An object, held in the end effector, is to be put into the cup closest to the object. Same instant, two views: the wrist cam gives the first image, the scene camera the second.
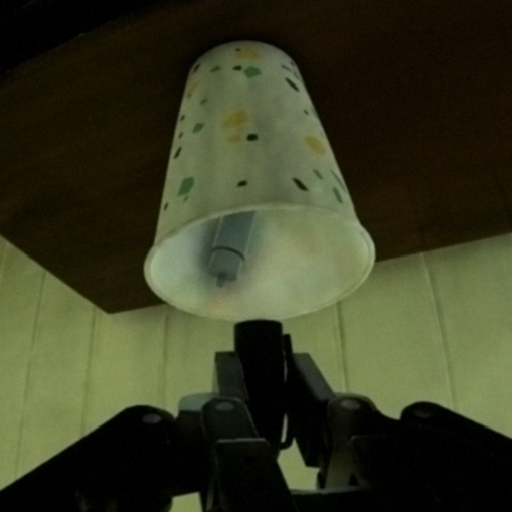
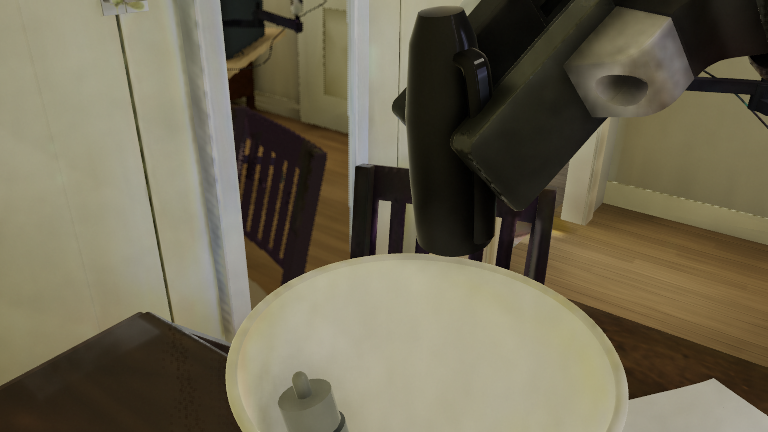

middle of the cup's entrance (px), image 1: [259, 273]
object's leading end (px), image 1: [258, 325]
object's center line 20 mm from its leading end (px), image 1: [259, 382]
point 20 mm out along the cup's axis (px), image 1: [261, 321]
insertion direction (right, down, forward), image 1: [0.04, -0.87, 0.50]
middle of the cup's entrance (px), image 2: [422, 346]
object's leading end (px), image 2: [454, 235]
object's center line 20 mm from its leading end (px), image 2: [449, 154]
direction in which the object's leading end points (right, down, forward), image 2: [0.11, 0.85, 0.51]
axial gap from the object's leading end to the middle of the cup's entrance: 25.9 mm
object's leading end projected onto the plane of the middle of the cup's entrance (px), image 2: [448, 329]
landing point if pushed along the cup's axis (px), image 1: [255, 261]
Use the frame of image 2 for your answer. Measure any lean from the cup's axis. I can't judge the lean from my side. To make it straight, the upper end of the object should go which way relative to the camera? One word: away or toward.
away
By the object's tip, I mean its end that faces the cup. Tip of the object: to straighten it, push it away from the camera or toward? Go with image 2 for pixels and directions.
Toward
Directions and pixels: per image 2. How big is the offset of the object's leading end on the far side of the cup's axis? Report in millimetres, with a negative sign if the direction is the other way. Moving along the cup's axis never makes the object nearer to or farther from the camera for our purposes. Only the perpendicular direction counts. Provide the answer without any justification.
7.4
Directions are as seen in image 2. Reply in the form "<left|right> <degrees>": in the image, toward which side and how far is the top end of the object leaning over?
left 6.0
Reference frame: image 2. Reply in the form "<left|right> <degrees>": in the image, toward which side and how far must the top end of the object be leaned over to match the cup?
right 6.0
